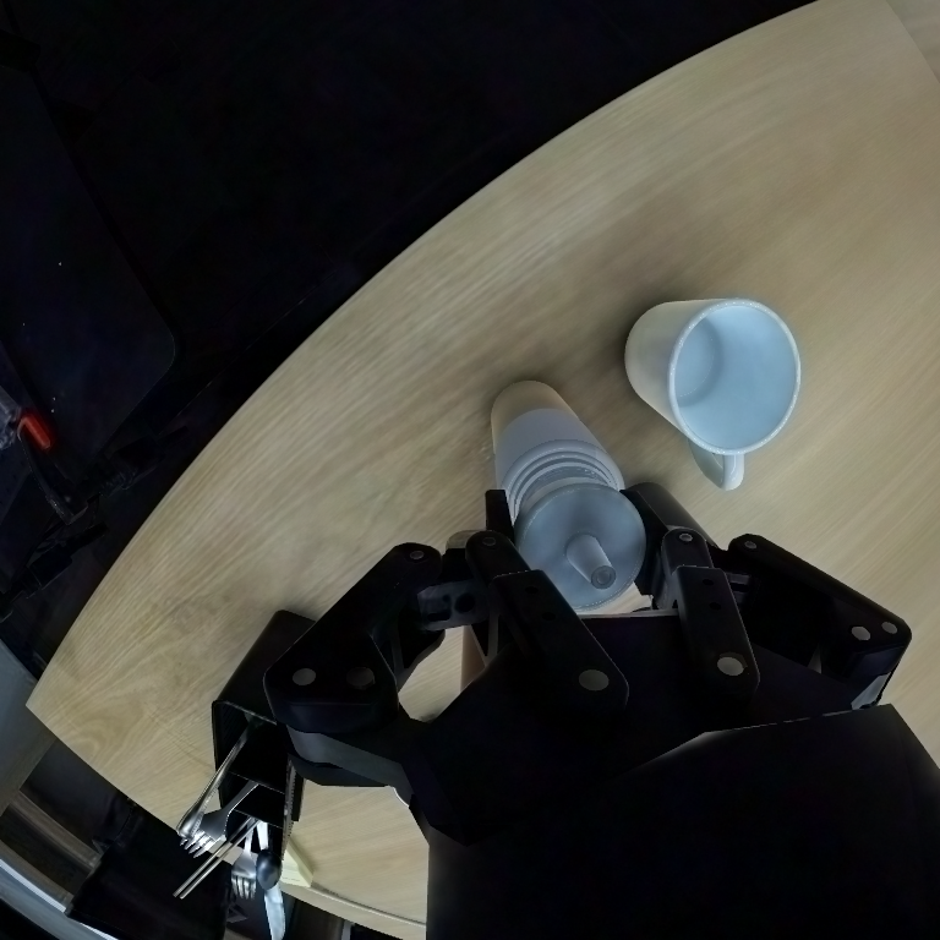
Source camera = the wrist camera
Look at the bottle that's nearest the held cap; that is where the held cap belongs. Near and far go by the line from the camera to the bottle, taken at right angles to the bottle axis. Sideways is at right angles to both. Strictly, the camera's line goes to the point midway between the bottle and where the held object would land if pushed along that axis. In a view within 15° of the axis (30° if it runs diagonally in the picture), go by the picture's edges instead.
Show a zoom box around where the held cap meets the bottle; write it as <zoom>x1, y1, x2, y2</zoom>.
<zoom>440, 410, 700, 670</zoom>
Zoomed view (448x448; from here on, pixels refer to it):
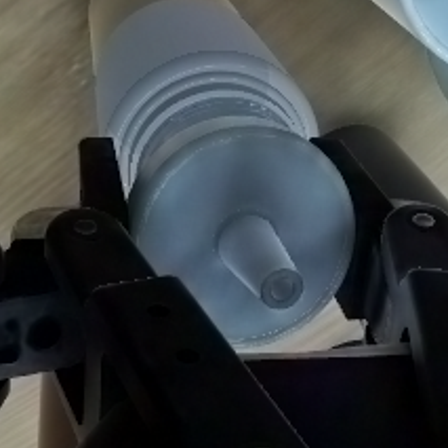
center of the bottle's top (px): (224, 187)
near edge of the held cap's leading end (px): (191, 124)
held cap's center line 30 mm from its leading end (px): (276, 280)
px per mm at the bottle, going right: 4.9
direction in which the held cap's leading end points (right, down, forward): [0.00, -0.12, 0.99]
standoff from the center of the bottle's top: 20 mm
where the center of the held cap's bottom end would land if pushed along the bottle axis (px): (215, 179)
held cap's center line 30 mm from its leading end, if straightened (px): (268, 321)
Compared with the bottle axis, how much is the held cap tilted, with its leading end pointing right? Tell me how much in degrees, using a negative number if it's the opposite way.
-6
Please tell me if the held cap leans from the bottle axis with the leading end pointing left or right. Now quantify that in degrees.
left, 6 deg
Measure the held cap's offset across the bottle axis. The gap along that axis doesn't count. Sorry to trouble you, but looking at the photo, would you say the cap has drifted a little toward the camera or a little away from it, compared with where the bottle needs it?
toward
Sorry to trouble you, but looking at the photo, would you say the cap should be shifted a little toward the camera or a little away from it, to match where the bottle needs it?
away
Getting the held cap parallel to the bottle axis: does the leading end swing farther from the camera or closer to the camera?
closer
